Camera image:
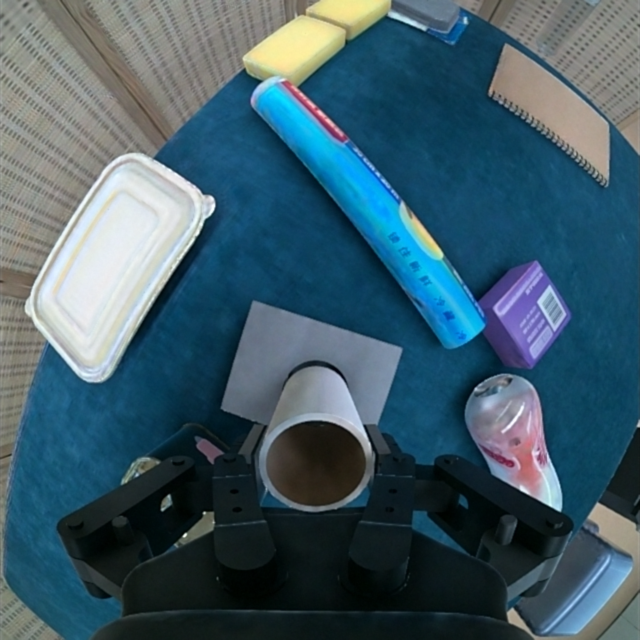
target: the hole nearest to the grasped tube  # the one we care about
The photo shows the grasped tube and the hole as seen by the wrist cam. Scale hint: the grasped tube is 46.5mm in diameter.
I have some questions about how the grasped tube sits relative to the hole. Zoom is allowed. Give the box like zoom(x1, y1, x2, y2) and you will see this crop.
zoom(200, 300, 370, 470)
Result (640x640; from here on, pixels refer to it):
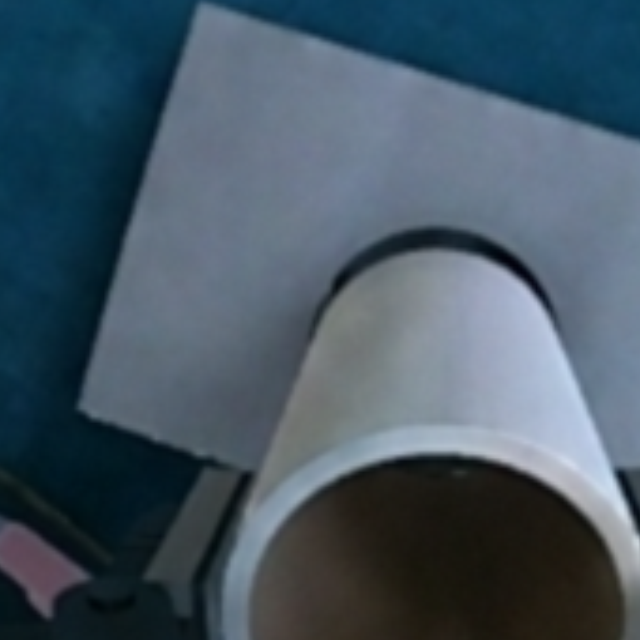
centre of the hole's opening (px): (434, 353)
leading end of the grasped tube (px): (435, 374)
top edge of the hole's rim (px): (434, 226)
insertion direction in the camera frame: [-0.01, 0.05, 1.00]
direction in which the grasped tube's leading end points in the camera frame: [-0.01, -0.03, 1.00]
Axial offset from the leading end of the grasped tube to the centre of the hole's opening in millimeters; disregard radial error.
Hard to tell when looking along the axis: probably 0 to 14 mm. A look from the side would help.
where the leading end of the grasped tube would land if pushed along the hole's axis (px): (435, 369)
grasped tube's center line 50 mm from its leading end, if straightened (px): (435, 446)
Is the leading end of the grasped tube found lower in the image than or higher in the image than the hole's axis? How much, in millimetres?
lower, 3.1 mm
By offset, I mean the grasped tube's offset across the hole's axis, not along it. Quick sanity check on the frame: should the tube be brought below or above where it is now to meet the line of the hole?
Above
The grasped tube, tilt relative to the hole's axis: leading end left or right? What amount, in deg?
0°
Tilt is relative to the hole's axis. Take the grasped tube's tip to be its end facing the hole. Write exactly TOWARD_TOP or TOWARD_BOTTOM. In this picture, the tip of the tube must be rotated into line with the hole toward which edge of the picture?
TOWARD_BOTTOM
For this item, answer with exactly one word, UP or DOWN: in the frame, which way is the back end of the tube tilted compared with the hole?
DOWN
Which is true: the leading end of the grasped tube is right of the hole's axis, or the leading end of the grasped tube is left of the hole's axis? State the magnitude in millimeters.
right, 0.1 mm
